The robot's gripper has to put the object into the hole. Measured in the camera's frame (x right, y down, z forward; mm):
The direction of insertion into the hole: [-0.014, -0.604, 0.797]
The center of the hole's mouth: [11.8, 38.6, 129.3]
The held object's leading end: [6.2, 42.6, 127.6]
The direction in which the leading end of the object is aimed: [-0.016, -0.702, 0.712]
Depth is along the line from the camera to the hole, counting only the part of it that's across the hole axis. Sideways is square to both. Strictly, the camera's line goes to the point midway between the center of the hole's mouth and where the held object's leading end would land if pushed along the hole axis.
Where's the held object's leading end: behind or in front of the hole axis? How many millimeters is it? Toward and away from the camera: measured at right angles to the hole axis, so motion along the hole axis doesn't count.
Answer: 2 mm behind
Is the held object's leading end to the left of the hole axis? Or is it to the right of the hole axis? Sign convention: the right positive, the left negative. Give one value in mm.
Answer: -6
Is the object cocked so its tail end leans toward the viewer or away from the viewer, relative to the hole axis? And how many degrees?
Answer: 7° away
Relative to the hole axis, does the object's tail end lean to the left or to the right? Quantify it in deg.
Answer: 1° left
